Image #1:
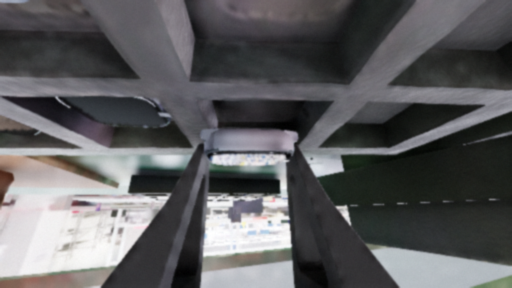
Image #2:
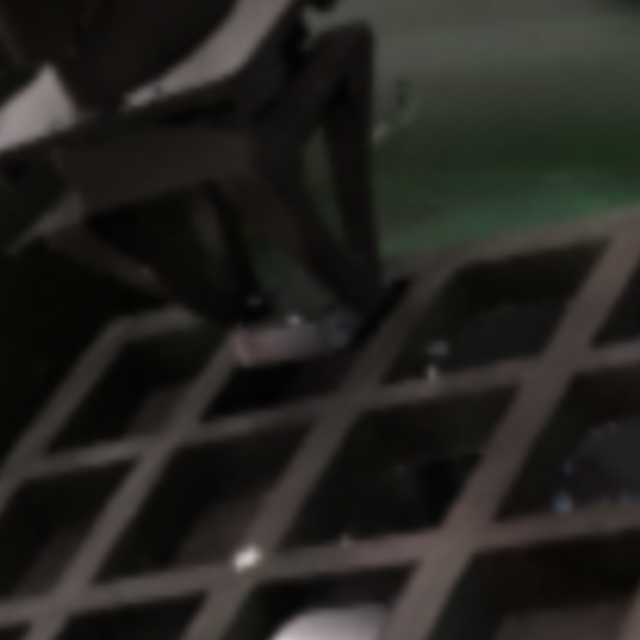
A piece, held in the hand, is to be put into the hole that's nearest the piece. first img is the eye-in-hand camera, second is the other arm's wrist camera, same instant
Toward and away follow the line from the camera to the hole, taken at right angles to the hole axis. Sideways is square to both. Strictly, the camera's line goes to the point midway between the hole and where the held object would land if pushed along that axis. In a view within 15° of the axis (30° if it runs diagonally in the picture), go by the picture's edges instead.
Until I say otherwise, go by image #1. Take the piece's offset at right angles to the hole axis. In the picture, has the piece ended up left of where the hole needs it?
Yes
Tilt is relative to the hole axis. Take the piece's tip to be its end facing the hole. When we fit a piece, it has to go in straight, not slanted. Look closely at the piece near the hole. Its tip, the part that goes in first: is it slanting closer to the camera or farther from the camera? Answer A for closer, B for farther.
A
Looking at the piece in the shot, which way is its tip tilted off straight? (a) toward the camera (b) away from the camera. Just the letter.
a
